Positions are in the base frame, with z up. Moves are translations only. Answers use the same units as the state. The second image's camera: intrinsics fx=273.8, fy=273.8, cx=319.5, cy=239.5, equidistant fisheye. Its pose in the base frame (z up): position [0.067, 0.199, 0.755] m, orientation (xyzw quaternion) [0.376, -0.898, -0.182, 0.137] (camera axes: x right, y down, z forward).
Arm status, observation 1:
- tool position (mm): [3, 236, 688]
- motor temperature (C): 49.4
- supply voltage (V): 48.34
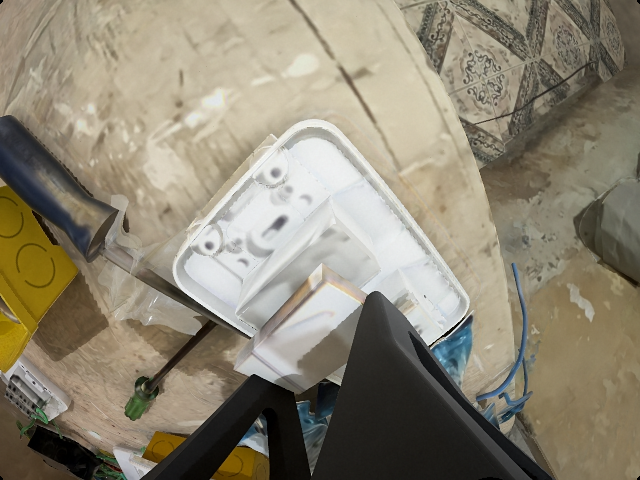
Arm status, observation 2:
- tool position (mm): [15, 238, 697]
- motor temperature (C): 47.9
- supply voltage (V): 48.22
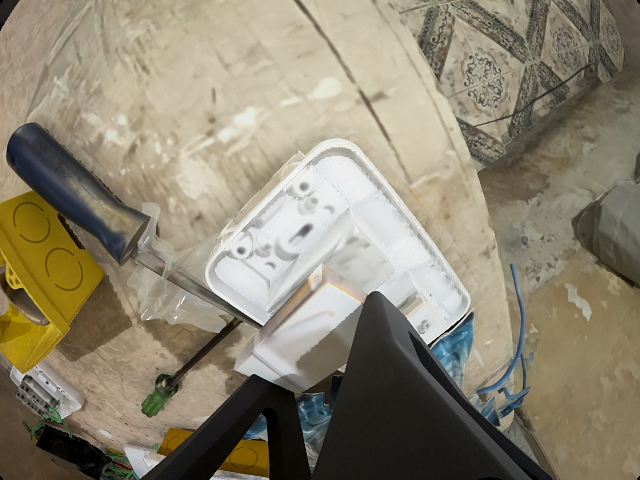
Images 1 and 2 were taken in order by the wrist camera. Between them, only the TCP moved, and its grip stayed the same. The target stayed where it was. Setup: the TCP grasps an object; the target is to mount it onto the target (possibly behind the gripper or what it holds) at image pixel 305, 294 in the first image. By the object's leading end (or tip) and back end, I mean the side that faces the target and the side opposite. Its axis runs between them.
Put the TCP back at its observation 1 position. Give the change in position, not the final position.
[-12, -2, -9]

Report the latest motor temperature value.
47.9 C
